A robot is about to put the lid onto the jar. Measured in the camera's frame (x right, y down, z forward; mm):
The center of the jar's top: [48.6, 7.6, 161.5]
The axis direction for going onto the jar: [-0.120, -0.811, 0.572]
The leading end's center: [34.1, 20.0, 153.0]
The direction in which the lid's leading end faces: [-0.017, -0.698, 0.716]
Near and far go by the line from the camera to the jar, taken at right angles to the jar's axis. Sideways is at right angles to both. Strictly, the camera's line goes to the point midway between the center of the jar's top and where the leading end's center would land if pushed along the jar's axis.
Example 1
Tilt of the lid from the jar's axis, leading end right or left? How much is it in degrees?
2 deg right
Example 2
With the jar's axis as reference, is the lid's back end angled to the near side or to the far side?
Near side
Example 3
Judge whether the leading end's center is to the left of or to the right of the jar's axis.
Left
